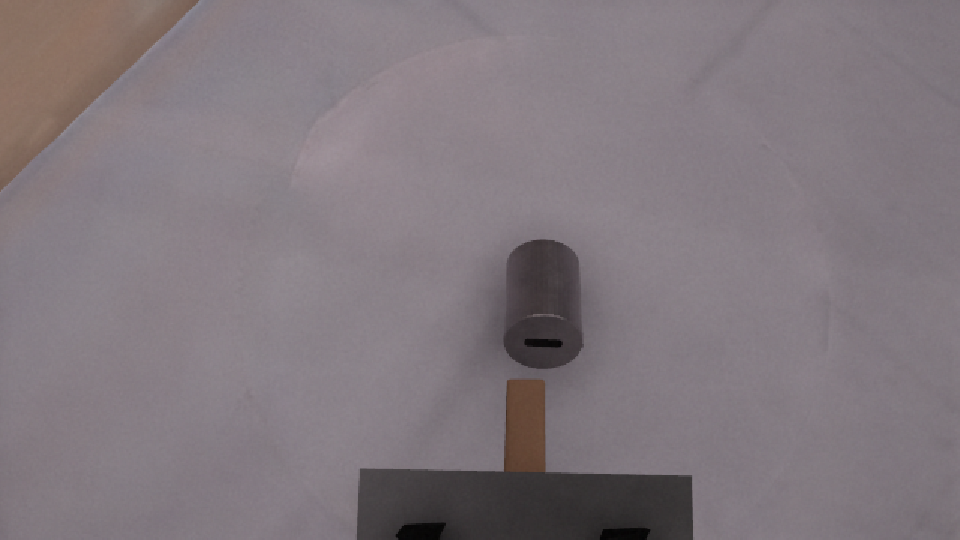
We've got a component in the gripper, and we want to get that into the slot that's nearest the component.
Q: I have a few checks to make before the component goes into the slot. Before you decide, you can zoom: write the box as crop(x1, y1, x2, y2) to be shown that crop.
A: crop(380, 250, 630, 500)
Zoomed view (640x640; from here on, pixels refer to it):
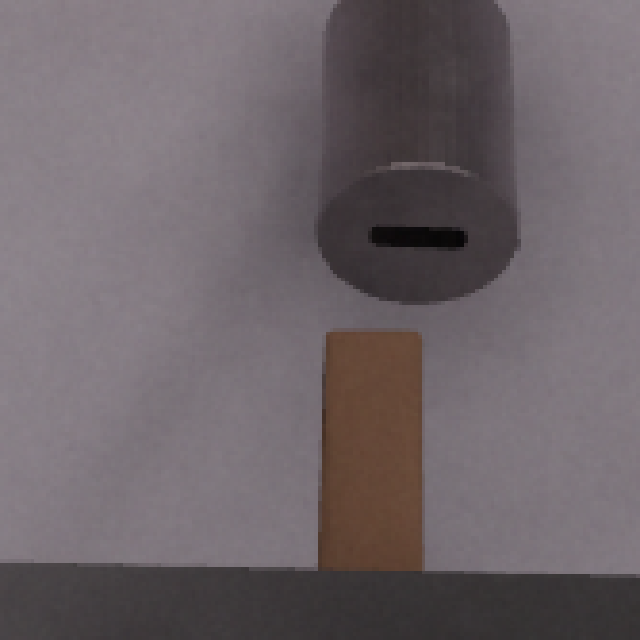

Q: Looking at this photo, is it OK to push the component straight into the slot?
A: No. Twist the component 3° clockwise, as seen from its rear end. Shift the component 4 mm to the right and 6 mm away from the viewer. Then push it straight in.

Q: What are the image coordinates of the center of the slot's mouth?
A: (417, 237)

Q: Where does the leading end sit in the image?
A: (373, 333)

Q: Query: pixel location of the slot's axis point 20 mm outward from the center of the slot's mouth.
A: (418, 407)

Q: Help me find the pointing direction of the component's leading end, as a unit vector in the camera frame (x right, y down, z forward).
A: [0.04, -0.69, 0.72]

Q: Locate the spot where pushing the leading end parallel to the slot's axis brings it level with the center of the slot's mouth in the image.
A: (375, 195)
